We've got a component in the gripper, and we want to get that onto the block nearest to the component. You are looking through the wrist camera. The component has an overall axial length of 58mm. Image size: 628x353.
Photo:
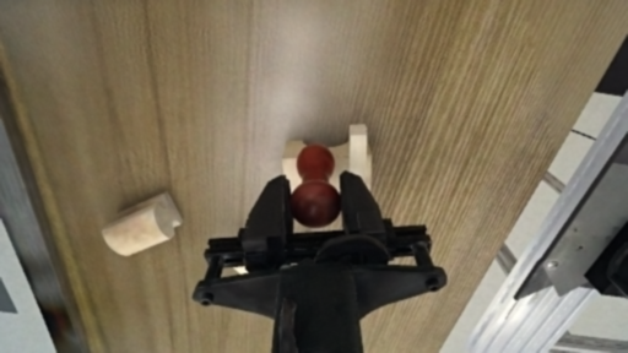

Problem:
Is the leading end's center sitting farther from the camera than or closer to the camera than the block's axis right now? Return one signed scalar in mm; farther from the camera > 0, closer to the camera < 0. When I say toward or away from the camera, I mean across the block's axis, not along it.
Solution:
-16.0

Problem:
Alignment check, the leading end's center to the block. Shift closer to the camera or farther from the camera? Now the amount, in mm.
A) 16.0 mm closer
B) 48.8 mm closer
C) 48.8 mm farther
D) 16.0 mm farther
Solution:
D

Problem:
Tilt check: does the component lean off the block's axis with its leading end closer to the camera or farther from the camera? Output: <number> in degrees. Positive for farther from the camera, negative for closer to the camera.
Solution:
-4.0

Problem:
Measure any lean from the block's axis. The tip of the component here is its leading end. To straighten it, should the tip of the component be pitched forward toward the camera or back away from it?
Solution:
The tip should be pitched back away from the camera.

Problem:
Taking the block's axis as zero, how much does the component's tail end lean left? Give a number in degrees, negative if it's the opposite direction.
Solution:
-1.2

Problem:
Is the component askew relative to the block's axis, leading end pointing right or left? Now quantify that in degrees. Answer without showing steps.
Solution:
left, 1.2°
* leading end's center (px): [315, 158]
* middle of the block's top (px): [316, 176]
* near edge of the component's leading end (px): [316, 142]
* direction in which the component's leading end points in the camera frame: [0.01, -0.56, 0.83]
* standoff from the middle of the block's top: 4.6 mm
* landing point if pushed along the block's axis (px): [315, 155]
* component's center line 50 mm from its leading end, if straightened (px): [313, 201]
